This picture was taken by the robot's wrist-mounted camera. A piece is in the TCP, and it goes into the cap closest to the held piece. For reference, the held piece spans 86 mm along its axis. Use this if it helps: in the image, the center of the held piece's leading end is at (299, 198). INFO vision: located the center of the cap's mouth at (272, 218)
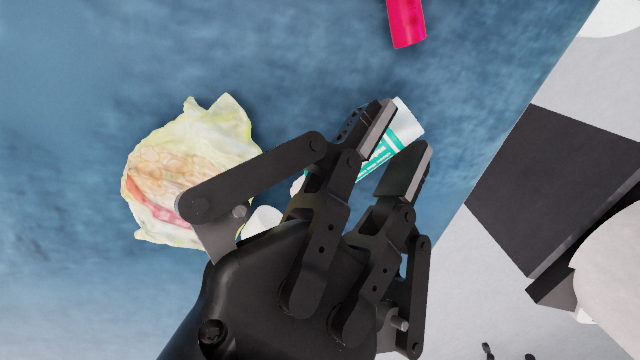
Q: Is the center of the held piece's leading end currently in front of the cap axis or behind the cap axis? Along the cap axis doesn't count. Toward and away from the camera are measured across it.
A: in front
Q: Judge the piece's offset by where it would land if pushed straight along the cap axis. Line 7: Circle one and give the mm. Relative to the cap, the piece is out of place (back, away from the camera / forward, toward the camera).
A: Forward, toward the camera, 3.4 mm
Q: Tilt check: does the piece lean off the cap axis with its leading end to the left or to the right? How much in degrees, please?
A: left, 12°
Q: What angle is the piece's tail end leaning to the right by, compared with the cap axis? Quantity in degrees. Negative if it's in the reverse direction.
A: 12
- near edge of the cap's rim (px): (266, 226)
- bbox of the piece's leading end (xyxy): [289, 187, 309, 211]
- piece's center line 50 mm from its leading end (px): (359, 153)
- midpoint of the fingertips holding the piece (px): (394, 136)
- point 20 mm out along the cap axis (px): (287, 199)
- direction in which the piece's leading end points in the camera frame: [-0.75, 0.57, 0.33]
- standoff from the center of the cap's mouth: 28.2 mm
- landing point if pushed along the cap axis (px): (277, 226)
